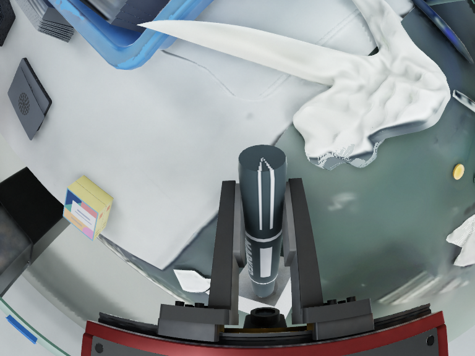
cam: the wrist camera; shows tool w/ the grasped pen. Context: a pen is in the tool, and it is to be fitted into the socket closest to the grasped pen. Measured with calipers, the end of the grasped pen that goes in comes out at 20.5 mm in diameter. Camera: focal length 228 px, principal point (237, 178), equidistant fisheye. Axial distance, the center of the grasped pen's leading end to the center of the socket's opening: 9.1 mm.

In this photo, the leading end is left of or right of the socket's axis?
Left
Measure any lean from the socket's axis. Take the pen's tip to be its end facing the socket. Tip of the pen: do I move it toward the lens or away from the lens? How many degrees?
Toward the lens, 19°
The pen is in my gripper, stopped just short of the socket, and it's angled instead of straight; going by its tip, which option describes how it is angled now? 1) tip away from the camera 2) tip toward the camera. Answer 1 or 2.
1
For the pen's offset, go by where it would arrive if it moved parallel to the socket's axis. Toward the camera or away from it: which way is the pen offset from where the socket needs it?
Toward
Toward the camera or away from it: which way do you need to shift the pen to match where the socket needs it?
Away
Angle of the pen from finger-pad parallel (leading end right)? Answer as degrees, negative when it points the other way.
-1
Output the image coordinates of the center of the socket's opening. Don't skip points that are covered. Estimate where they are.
(265, 287)
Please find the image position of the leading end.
(263, 287)
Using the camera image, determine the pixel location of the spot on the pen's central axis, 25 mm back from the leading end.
(263, 275)
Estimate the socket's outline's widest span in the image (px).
25 px
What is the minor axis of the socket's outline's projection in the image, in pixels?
19 px
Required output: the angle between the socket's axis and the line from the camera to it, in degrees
39 degrees
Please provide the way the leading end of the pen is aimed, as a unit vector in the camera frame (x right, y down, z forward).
[0.09, 0.77, 0.64]
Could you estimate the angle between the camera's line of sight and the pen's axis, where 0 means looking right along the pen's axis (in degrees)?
23 degrees
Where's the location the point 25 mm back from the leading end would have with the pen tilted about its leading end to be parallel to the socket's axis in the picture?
(255, 270)
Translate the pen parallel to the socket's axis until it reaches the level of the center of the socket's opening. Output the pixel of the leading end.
(265, 292)
